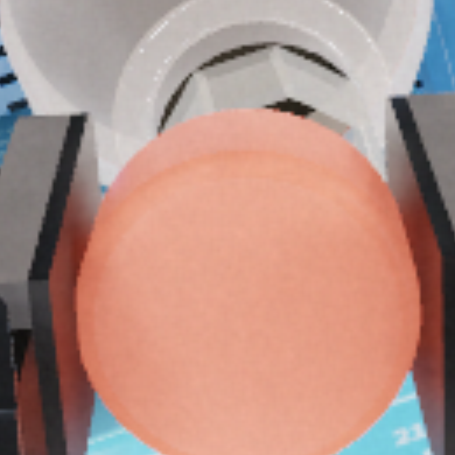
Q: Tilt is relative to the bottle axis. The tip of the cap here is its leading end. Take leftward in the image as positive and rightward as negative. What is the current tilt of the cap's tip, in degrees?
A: -5°

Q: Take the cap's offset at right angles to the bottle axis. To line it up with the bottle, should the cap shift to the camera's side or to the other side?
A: the other side

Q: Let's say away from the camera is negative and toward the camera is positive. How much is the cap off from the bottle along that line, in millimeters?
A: +1.7 mm

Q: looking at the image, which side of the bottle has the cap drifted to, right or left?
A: left

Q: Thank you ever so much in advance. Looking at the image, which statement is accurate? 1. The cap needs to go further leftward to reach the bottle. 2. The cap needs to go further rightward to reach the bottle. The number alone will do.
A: 2

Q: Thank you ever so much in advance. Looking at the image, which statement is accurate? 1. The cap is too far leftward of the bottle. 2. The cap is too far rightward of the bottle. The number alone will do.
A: 1

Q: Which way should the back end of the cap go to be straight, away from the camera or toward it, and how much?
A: Away from the camera, 7 degrees.
